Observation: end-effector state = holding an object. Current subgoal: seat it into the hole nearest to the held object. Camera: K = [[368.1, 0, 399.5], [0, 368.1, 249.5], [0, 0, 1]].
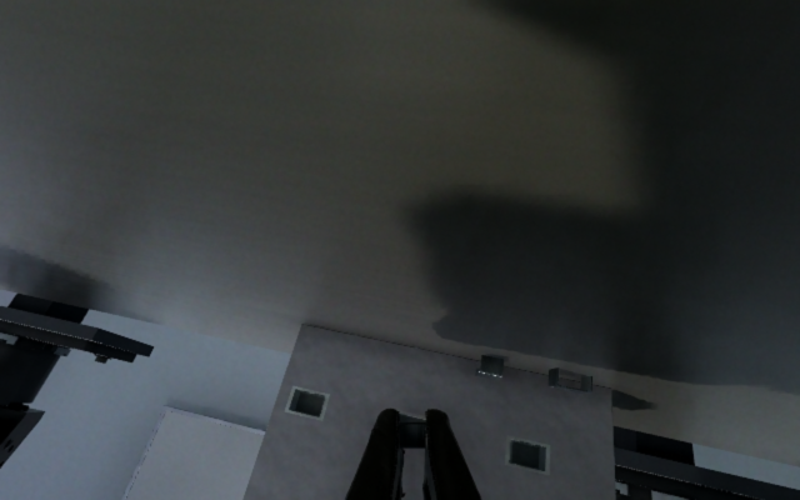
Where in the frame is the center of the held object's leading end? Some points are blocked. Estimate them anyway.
(411, 433)

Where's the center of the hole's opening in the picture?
(413, 427)

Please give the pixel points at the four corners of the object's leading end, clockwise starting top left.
(393, 421), (430, 421), (431, 445), (393, 445)

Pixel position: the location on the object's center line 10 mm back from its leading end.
(412, 437)

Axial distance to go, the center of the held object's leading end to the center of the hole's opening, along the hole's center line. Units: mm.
Hard to tell from nearly end-on: roughly 21 to 36 mm. A look from the side would settle it.

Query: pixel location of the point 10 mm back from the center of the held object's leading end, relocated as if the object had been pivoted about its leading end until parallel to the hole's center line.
(411, 433)

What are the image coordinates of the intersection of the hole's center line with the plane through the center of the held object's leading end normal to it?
(412, 426)

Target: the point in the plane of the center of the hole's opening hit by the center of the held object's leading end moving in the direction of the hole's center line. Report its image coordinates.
(412, 433)

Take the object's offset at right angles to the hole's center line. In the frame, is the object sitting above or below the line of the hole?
Below

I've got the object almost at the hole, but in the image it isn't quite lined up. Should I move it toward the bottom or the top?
top

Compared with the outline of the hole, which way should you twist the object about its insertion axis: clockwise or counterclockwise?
Twist it clockwise.
